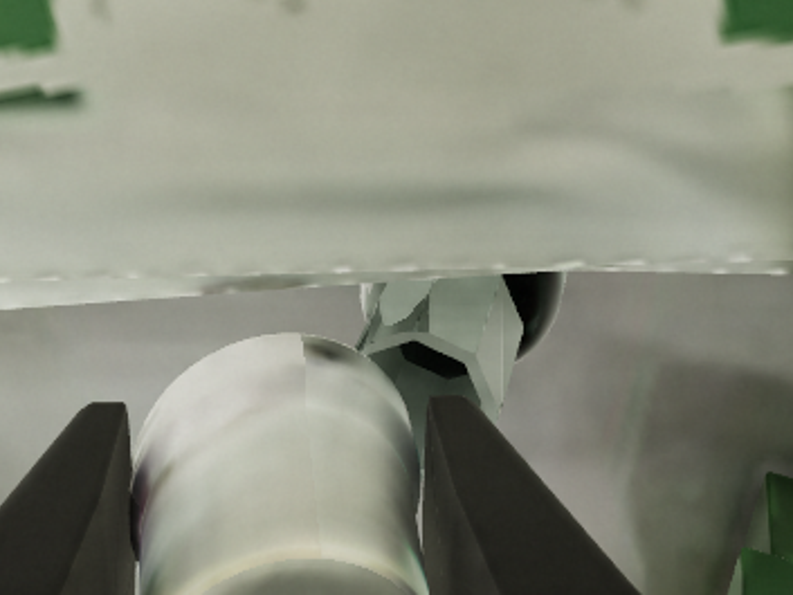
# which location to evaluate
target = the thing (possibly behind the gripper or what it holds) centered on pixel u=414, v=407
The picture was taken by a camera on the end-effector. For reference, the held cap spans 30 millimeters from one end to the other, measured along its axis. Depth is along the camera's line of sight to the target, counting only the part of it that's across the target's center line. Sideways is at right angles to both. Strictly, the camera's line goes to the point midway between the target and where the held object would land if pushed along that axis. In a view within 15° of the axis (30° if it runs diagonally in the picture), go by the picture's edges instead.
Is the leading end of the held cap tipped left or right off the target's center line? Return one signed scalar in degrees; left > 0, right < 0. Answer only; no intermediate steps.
+16

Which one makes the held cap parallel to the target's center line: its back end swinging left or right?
Left

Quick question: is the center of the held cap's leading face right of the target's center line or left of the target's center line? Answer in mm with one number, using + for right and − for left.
-9

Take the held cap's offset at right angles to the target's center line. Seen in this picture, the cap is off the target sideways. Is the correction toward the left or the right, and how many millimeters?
Toward the right, 9 mm

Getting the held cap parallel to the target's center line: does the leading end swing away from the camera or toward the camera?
Toward

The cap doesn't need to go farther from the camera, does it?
Yes, it does.
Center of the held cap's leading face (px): (271, 455)
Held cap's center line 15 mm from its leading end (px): (278, 559)
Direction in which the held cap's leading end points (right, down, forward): [-0.03, -0.22, 0.97]
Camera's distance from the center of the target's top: 16.6 cm
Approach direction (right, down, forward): [0.27, -0.22, 0.94]

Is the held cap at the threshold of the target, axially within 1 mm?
No
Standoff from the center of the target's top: 41 mm
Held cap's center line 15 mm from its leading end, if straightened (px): (212, 555)
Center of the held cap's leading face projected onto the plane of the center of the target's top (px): (377, 272)
